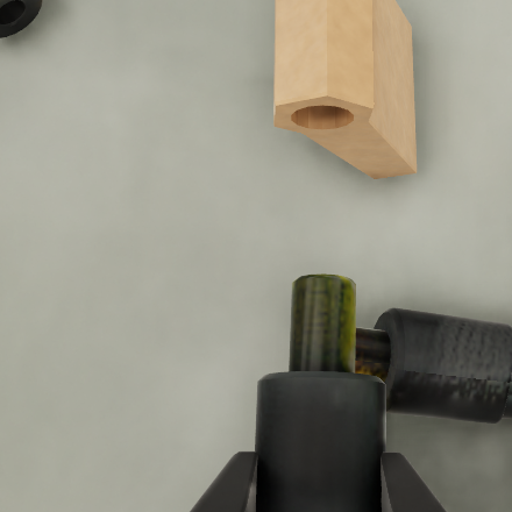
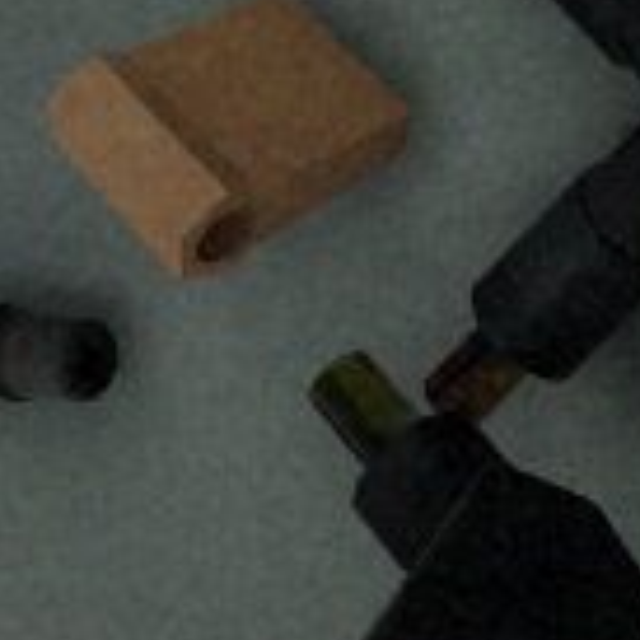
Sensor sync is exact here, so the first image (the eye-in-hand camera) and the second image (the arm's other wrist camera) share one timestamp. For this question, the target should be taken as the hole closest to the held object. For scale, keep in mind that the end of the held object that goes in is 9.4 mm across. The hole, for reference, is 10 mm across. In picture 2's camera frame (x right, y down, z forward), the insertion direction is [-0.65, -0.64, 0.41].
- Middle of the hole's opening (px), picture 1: [322, 117]
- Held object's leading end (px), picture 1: [324, 280]
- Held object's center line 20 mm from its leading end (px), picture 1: [320, 423]
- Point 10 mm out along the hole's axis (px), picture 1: [322, 178]
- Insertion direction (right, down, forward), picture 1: [-0.01, -0.96, 0.28]
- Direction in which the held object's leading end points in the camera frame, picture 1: [0.02, -0.95, 0.30]
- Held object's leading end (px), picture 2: [336, 374]
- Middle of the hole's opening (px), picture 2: [226, 235]
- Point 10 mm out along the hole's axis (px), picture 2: [272, 284]
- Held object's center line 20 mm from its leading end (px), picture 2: [437, 494]
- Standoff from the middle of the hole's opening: 26.5 mm
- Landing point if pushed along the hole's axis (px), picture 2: [209, 238]
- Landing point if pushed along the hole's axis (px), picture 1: [323, 110]
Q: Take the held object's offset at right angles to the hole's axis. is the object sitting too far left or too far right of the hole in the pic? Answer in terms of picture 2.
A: too far left
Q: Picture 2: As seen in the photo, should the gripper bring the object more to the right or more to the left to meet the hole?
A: It should bring it more to the right.
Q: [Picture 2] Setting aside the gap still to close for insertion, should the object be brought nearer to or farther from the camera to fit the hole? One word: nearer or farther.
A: farther
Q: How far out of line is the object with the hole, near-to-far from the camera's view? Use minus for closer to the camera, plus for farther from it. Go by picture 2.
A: -2.5 mm
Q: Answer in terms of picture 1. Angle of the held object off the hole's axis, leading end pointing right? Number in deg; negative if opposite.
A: 2
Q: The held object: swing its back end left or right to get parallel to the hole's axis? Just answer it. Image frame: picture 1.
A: Right
